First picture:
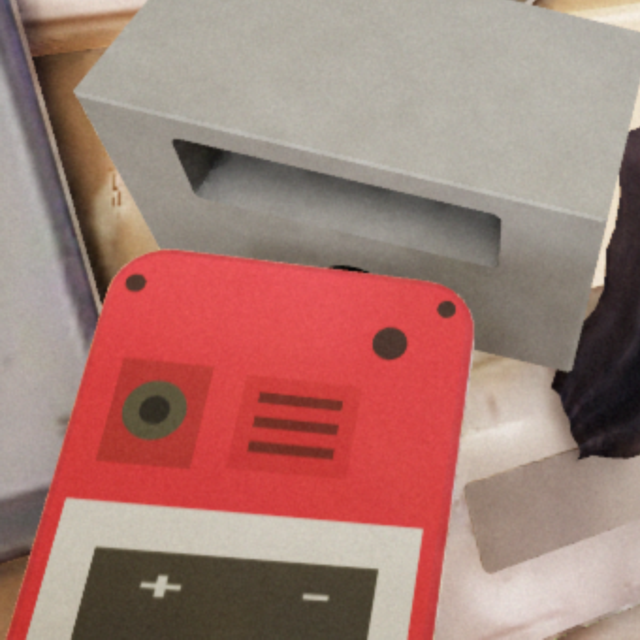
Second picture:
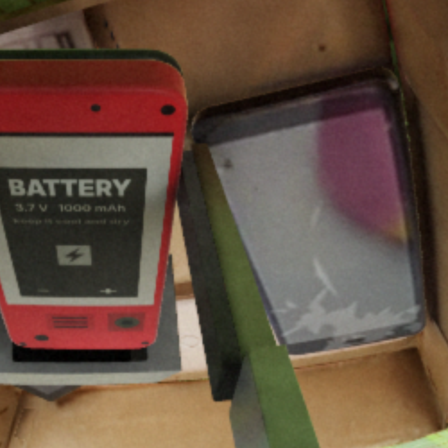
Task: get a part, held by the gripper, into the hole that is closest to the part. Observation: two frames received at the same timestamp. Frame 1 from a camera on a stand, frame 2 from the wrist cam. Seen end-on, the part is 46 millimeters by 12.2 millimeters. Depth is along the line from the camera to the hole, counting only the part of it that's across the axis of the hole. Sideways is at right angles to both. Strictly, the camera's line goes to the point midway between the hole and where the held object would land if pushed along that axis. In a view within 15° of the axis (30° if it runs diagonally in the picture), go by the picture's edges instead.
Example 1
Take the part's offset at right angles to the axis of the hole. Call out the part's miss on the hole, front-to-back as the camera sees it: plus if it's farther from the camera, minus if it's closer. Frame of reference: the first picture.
+1.6 mm
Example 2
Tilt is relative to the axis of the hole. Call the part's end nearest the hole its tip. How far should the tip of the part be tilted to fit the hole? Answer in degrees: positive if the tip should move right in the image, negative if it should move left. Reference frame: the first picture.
+13°
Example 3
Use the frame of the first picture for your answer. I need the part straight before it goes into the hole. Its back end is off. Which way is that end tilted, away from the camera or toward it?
Away from the camera.
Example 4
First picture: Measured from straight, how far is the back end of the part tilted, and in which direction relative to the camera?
11°, away from the camera
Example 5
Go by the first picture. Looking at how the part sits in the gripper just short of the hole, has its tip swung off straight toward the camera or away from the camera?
Its tip has swung 11° toward the camera.
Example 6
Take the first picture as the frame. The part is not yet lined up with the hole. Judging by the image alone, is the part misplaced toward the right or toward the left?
Toward the right
